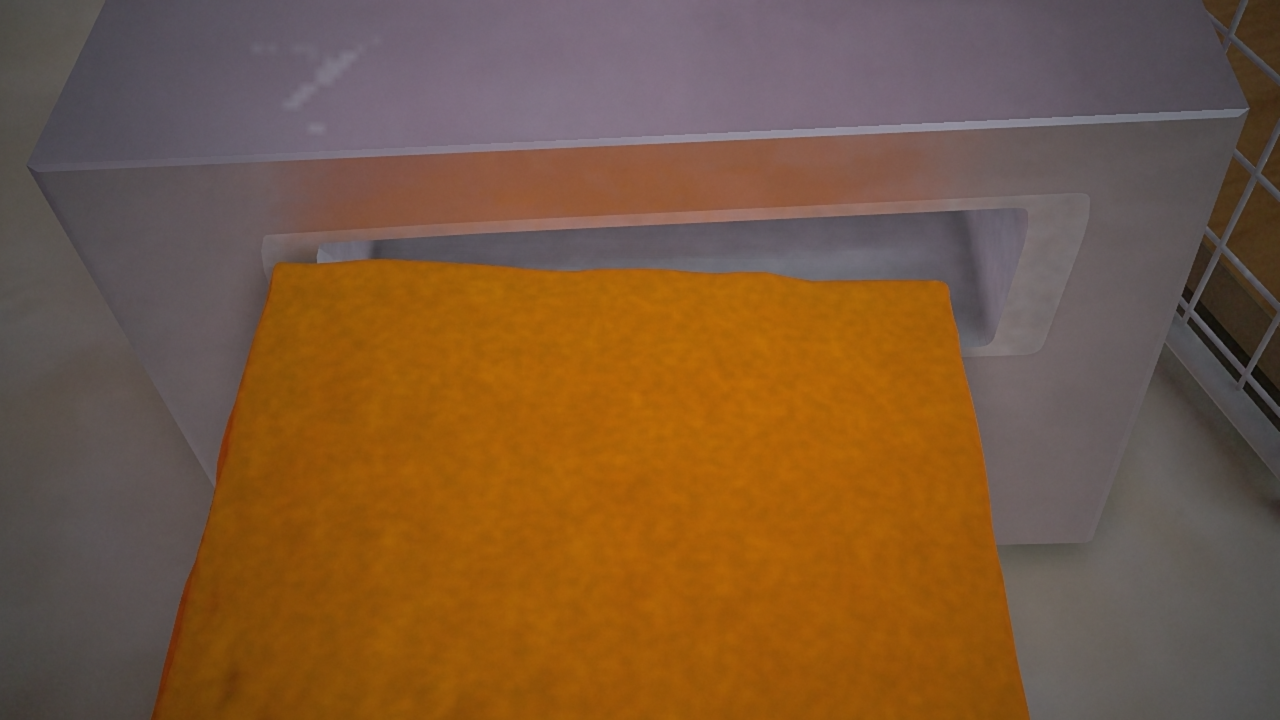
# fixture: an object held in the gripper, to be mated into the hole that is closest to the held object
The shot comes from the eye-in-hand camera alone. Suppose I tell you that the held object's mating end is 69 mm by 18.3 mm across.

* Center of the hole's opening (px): (663, 294)
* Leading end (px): (601, 322)
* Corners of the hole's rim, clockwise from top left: (299, 237), (1030, 207), (1000, 346), (350, 368)
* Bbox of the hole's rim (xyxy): [299, 207, 1030, 368]
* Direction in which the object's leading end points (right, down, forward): [0.02, -0.77, 0.64]
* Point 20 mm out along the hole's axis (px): (661, 453)
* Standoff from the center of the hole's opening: 1 mm
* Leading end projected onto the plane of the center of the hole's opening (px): (601, 315)
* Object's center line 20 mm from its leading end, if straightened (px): (593, 482)
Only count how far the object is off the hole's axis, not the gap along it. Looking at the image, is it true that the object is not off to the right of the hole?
Yes
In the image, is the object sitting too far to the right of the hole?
No
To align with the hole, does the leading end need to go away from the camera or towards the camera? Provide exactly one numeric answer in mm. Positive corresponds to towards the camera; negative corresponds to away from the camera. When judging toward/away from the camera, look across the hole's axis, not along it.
3
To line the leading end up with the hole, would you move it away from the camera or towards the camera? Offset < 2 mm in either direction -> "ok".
Towards
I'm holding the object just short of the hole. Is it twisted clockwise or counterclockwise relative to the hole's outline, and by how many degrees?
Clockwise, 7 degrees.
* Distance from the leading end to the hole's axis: 7 mm
